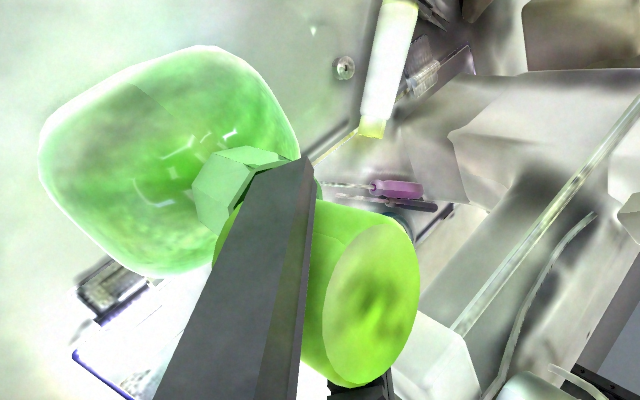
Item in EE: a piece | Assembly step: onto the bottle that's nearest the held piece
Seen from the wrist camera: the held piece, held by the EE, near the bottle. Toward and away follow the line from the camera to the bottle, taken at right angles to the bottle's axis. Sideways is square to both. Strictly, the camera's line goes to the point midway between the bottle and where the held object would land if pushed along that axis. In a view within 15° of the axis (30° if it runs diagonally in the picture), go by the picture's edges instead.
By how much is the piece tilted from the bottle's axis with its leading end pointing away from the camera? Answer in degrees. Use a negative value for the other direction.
-2
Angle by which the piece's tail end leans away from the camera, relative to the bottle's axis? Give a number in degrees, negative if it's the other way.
2
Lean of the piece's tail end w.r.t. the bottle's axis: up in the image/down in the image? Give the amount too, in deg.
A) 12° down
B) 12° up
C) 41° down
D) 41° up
B
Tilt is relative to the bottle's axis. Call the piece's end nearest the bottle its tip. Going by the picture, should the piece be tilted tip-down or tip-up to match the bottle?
tip-up
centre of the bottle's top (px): x=281, y=213
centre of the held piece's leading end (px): x=275, y=257
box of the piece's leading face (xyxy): [208, 185, 325, 331]
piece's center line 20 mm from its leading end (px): x=331, y=274
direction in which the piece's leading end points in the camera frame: [-0.70, -0.07, 0.71]
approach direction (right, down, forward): [-0.58, -0.23, 0.78]
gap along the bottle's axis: 7.4 mm
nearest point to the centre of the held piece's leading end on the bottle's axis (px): x=295, y=220
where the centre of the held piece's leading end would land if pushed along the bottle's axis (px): x=261, y=248
